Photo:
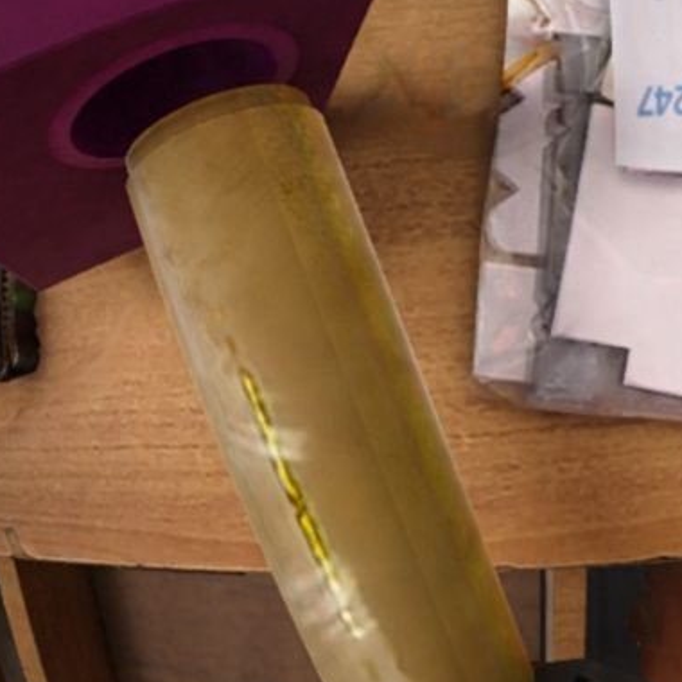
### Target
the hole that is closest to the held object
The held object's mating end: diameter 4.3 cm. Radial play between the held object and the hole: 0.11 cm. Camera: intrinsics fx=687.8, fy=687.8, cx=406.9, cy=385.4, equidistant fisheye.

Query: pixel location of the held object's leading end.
[218, 134]

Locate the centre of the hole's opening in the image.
[175, 102]

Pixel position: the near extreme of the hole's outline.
[154, 55]

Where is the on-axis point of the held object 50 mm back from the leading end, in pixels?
[299, 358]

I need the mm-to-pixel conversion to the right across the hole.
4.9

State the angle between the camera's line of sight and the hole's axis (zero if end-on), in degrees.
66 degrees

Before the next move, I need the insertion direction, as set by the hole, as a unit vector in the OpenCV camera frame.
[-0.39, -0.92, -0.09]

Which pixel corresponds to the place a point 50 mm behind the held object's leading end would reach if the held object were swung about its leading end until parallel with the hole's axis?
[310, 354]

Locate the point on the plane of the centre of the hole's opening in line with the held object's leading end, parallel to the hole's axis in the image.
[205, 101]

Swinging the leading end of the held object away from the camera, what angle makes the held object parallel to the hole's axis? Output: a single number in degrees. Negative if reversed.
-1

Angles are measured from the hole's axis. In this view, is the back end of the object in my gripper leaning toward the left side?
Yes

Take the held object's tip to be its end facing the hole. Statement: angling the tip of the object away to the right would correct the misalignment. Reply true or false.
false

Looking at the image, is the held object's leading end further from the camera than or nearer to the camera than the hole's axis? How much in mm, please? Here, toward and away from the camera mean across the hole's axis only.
Further, 5.5 mm

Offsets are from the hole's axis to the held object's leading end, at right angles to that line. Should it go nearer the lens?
Yes
